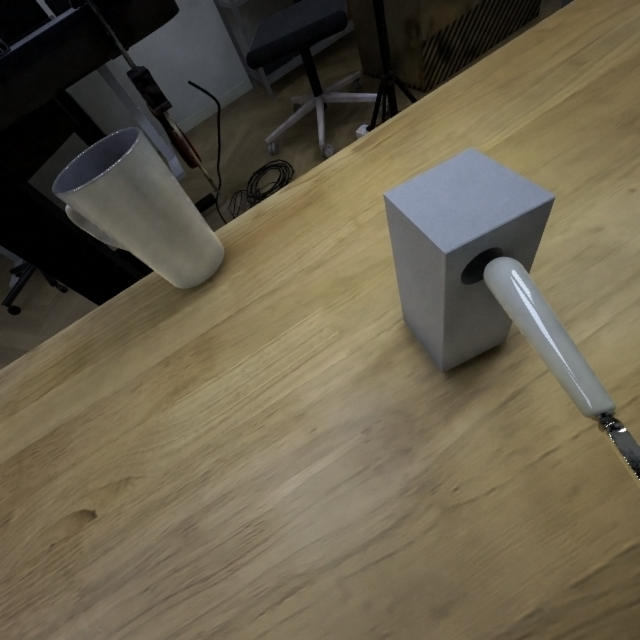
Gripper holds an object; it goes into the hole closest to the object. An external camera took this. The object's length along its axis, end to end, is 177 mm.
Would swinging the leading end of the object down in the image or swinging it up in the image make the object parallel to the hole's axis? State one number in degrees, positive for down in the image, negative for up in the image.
11
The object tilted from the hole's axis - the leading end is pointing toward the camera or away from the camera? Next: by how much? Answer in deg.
Away, 4°
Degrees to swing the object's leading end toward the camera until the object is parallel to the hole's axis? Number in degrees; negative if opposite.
4
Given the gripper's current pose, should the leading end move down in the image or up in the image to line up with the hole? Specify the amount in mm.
Down, 4 mm
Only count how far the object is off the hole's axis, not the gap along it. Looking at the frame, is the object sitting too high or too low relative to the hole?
Too high
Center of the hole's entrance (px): [481, 266]
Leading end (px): [494, 261]
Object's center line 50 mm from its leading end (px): [576, 378]
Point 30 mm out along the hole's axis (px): [539, 319]
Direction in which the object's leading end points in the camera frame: [-0.18, -0.80, 0.57]
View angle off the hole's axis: 61°
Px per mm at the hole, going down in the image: 2.8
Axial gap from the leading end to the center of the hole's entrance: 2 mm
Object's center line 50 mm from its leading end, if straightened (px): [612, 362]
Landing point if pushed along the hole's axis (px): [489, 257]
